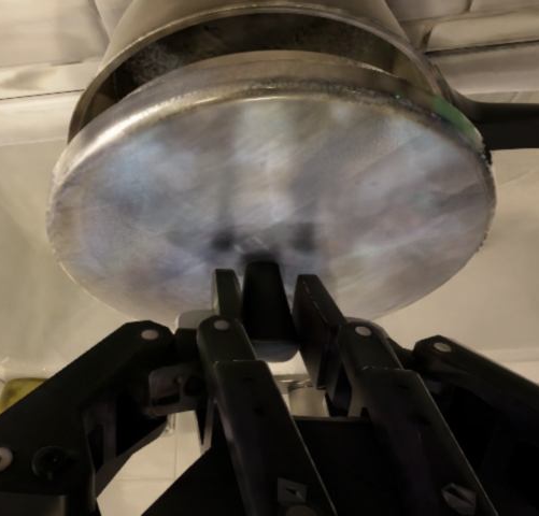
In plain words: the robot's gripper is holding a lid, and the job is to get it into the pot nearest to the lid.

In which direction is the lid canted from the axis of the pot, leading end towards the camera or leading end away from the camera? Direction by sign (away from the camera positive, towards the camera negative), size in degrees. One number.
1

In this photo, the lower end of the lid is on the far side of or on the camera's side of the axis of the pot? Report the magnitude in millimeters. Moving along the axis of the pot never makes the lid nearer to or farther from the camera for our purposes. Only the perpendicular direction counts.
11.2 mm to the camera's side

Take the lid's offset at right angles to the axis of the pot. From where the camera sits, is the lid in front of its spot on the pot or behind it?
in front

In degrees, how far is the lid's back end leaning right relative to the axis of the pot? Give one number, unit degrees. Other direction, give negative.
0

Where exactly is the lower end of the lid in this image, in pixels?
(258, 207)

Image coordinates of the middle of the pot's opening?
(254, 176)

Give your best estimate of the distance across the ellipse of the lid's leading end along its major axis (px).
380

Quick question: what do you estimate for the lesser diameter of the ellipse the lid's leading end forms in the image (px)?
241

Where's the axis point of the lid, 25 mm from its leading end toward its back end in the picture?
(261, 262)

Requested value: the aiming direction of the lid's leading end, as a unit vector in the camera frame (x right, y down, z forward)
[0.02, -0.85, 0.53]

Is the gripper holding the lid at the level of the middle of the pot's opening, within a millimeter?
no

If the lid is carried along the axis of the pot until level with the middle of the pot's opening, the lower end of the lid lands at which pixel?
(255, 159)

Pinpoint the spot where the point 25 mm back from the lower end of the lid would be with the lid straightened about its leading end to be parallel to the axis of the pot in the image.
(261, 263)

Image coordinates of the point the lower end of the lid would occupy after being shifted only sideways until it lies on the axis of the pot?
(256, 224)
